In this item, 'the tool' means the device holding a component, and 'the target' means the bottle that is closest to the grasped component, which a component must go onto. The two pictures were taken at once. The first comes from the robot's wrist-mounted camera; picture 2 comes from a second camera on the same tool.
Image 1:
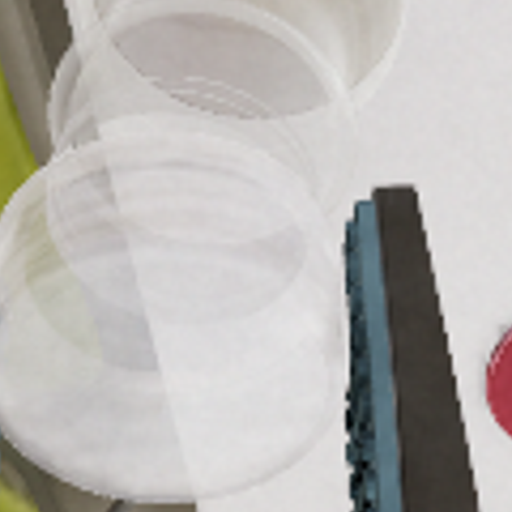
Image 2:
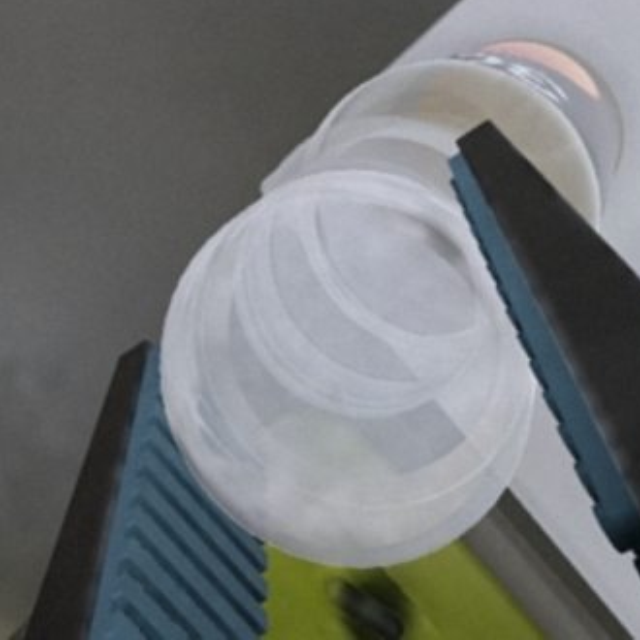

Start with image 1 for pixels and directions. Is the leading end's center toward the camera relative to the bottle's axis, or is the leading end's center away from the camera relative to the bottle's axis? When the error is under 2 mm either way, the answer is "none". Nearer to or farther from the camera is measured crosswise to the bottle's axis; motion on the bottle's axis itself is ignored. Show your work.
Image 1: leading end at (165, 272), bottle at (179, 210)
Image 2: leading end at (359, 338), bottle at (354, 288)
Let g be the gap along the axis, d the offset away from image 1's camera, and s the offset to the right in image 1
s ≈ 0.6 mm
In image 1 it looks 7.6 mm out along the axis: 0.63 g + 0.77 d = 7.6
In image 2 it looks 4.7 mm across the axis (down is positive): 0.89 d + 0.45 s = 4.7
Solving: g = 6.0 mm, d = 5.0 mm
Answer: away

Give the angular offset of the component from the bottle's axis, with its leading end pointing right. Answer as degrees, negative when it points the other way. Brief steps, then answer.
Leading end at (165, 272)
20 mm back along its center line: (164, 392)
If it were straight, that would be at (129, 392)
The difference has a component of 33.3 px right
At about 9.41 px/mm, that's 33.3 / 9.41 = 3.5 mm
Its tail end leans asin(3.5 / 20) = 10° that way, so its leading end points left
Answer: -10

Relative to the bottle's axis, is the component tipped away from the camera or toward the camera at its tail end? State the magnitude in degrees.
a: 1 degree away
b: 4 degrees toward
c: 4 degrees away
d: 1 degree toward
b

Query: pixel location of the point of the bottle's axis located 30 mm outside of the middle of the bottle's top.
(124, 389)

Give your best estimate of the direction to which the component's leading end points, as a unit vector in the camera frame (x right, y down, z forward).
[0.02, -0.52, 0.85]

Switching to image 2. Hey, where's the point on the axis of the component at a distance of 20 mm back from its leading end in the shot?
(334, 379)

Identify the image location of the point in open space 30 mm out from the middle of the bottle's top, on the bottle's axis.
(272, 366)

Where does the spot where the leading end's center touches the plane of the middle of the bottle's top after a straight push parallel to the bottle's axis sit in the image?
(371, 324)

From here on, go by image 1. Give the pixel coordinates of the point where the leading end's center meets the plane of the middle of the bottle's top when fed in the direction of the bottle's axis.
(175, 242)

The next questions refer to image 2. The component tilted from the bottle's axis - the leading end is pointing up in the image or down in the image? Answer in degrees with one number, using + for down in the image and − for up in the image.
7
